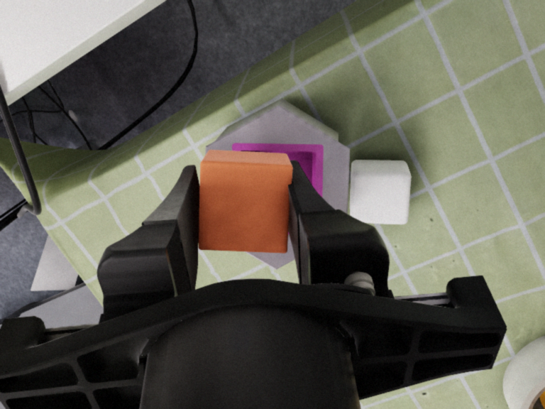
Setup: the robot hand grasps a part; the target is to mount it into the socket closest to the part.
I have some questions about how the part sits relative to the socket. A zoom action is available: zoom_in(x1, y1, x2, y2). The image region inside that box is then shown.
zoom_in(150, 50, 410, 310)
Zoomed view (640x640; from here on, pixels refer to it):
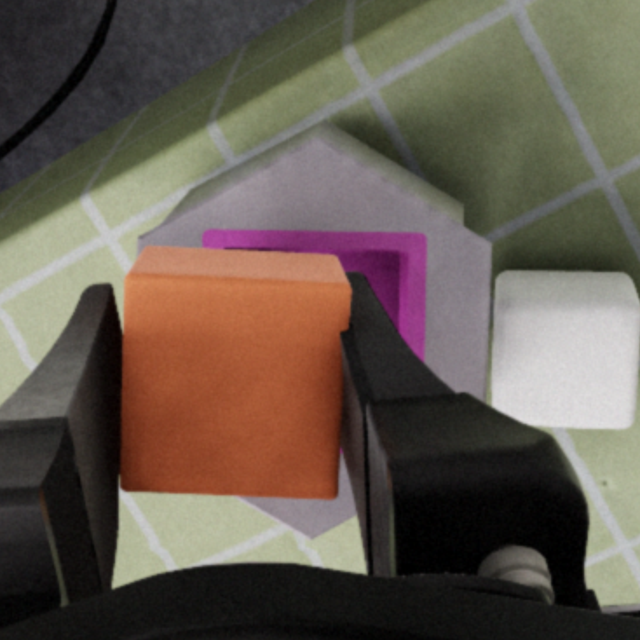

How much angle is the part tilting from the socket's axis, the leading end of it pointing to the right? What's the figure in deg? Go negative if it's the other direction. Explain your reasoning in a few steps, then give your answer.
Leading end at (237, 344)
30 mm back along its center line: (235, 382)
If it were straight, that would be at (235, 363)
The difference has a component of 0.3 px to the left
At about 6.25 px/mm, that's 0.3 / 6.25 = 0.0 mm
Its back end leans asin(0.0 / 30) = 0° that way
Answer: 0

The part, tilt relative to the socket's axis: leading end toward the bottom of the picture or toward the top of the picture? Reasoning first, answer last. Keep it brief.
Leading end at (237, 344)
30 mm back along its center line: (235, 382)
If it were straight, that would be at (235, 363)
The difference has a component of 19.1 px toward the bottom of the picture
At about 6.2 px/mm, that's 19.1 / 6.2 = 3.1 mm
Its back end leans asin(3.1 / 30) = 6° that way, so its leading end points toward the top of the picture
Answer: up

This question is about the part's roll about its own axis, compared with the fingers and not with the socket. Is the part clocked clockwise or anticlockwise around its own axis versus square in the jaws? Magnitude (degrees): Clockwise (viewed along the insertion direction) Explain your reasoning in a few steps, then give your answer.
Across its leading end, its midline runs from (141, 340) to (333, 348)
Square in the fingers, that would run from (141, 351) to (333, 337)
So it's rolled about 7° clockwise
Answer: clockwise, 7°

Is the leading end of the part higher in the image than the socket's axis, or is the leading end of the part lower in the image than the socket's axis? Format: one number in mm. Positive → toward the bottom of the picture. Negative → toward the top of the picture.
-1.7

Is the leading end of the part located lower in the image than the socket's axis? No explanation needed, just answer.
no
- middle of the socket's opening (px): (313, 343)
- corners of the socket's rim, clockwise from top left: (220, 247), (409, 250), (404, 436), (218, 434)
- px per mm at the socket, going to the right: 5.0
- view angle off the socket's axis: 6°
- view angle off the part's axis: 12°
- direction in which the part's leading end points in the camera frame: [-0.04, -0.23, 0.97]
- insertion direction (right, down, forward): [-0.04, -0.13, 0.99]
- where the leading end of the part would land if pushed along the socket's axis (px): (238, 334)
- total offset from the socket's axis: 15.1 mm
